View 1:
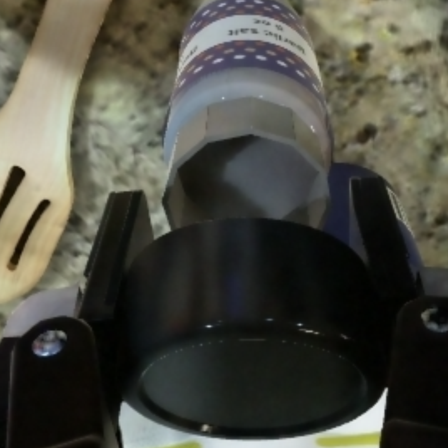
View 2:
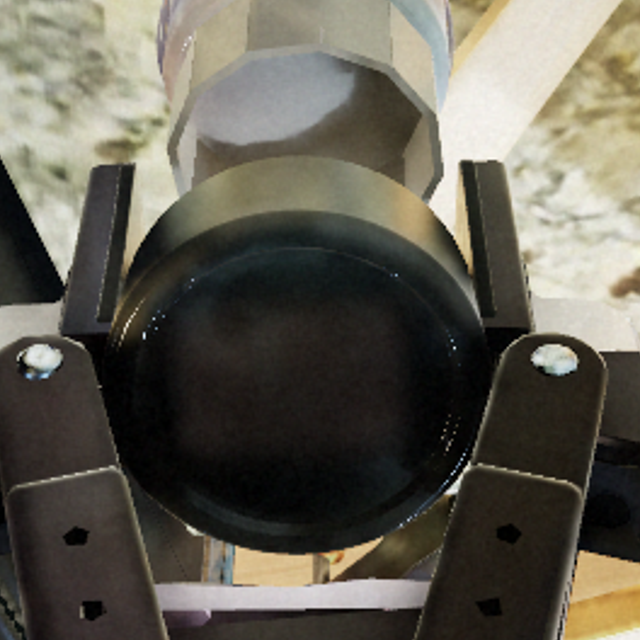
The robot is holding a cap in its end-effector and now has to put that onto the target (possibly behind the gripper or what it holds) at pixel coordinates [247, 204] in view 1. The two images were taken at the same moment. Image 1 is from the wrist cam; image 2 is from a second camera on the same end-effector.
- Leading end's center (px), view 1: (247,285)
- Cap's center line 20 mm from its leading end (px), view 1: (250,389)
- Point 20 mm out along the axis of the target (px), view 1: (247,259)
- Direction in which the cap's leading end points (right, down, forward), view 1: [-0.05, -0.73, 0.68]
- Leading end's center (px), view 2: (302,318)
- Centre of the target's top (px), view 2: (306,161)
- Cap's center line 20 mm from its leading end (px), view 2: (299,392)
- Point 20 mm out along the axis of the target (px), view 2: (304,251)
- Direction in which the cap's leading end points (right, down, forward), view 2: [0.00, -0.40, 0.92]
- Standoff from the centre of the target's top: 31 mm
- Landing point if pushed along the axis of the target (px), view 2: (305,174)
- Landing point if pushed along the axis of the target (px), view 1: (247,196)
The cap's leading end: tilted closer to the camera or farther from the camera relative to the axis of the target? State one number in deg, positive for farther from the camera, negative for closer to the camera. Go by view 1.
-17
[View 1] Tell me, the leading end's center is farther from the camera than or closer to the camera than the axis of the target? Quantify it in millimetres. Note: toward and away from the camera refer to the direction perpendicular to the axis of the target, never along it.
Closer, 2 mm
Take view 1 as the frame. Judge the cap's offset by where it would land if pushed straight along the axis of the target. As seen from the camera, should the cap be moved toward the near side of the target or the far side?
far
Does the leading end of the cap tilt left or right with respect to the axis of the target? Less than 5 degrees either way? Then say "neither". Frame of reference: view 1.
neither
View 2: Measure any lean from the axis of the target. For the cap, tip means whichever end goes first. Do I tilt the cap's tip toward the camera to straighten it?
Yes.
